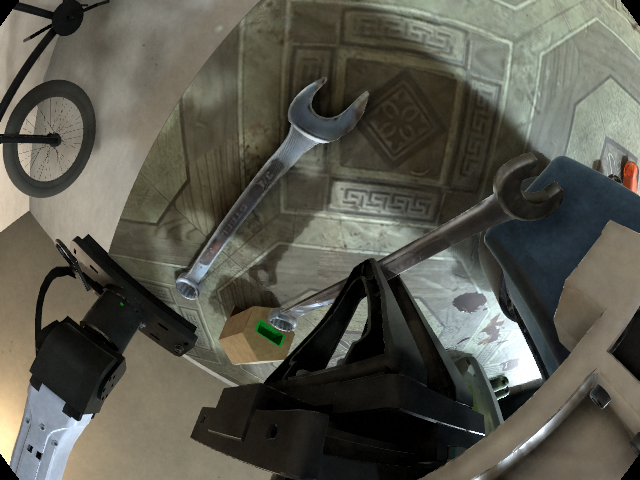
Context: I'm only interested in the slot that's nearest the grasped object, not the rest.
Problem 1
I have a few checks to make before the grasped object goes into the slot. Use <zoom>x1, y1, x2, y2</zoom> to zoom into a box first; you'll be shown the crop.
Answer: <zoom>230, 240, 370, 380</zoom>
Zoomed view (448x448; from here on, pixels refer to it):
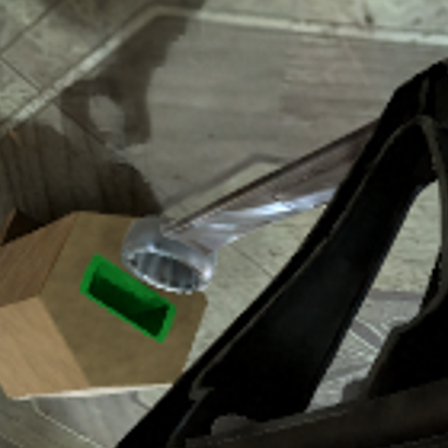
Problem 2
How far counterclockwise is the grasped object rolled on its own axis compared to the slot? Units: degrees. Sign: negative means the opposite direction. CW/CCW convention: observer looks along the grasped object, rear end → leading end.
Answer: +3.6
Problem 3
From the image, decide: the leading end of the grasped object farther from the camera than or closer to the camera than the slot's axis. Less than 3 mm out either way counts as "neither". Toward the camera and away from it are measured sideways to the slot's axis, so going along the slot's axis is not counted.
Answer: neither
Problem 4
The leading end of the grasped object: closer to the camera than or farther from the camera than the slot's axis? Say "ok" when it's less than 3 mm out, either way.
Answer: ok
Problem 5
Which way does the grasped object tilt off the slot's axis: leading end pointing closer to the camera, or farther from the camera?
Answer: farther
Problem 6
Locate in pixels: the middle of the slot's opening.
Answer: (129, 299)
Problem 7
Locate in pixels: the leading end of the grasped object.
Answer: (145, 264)
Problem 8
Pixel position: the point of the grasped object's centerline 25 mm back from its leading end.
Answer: (198, 242)
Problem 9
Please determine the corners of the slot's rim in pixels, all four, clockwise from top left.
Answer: (100, 259), (170, 306), (157, 338), (85, 291)
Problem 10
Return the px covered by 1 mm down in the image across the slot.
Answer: 3.7
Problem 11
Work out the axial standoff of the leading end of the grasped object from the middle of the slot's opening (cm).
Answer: 1.10
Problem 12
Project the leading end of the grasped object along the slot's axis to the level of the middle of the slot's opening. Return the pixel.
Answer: (122, 272)
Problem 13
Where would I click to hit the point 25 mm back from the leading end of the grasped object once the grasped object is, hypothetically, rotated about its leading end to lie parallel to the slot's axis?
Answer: (204, 244)
